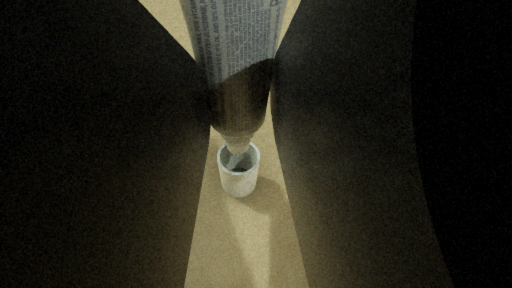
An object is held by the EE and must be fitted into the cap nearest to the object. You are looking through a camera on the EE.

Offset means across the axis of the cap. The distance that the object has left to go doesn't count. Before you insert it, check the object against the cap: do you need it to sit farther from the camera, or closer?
Farther

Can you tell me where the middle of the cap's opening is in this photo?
[238, 156]

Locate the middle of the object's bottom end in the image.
[237, 146]

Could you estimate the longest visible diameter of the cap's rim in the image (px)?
37 px

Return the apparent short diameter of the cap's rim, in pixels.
31 px

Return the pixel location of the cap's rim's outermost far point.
[238, 141]

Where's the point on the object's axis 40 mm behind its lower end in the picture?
[236, 41]

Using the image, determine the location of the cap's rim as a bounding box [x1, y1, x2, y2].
[220, 141, 257, 172]

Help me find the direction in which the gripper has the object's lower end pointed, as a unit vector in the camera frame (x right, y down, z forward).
[-0.04, 0.56, 0.83]

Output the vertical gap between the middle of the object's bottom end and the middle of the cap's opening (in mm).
8.5 mm

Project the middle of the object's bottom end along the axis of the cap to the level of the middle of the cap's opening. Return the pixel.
[237, 160]

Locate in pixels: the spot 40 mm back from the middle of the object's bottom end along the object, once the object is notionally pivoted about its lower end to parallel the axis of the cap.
[238, 38]
